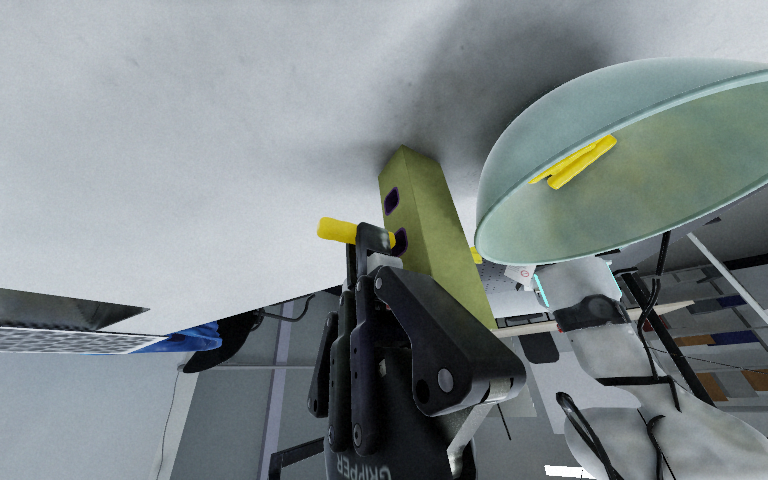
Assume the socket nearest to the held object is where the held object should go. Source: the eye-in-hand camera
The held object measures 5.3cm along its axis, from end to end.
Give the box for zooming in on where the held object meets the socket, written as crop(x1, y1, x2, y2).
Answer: crop(330, 190, 430, 290)
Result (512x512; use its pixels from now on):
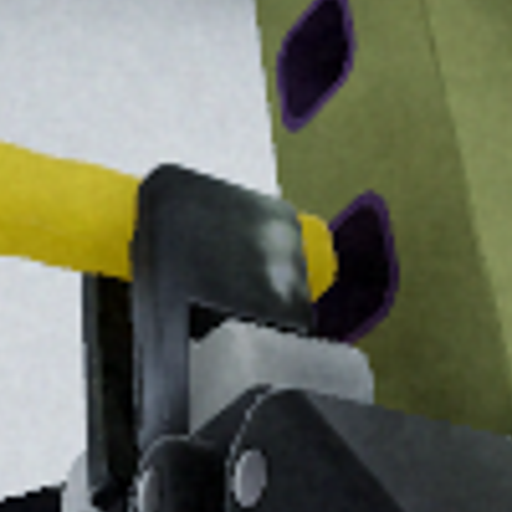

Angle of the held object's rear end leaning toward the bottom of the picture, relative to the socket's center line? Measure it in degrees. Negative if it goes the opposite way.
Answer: 1

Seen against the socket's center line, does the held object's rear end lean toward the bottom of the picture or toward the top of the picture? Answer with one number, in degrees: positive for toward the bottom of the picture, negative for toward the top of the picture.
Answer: 1

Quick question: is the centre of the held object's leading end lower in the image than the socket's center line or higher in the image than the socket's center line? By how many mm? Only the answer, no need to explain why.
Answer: 0 mm

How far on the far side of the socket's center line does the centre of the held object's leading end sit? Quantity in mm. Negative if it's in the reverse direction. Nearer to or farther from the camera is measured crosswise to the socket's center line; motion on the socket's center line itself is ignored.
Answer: -3

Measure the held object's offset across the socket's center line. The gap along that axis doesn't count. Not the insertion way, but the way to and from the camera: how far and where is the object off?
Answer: 3 mm too close to the camera

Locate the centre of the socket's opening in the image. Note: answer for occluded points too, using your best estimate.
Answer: (348, 274)

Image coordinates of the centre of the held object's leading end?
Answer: (318, 268)

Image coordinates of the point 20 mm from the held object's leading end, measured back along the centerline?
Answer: (190, 240)

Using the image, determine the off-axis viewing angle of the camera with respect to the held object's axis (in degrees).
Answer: 58

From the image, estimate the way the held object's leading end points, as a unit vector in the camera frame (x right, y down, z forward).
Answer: [0.85, 0.19, 0.50]

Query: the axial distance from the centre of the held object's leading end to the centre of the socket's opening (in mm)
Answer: 7

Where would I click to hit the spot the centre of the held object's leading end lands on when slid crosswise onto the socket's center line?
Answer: (308, 264)

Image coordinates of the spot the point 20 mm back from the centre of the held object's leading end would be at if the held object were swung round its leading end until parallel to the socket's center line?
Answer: (190, 237)

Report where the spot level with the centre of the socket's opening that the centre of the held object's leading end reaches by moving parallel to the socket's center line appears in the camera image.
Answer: (359, 278)
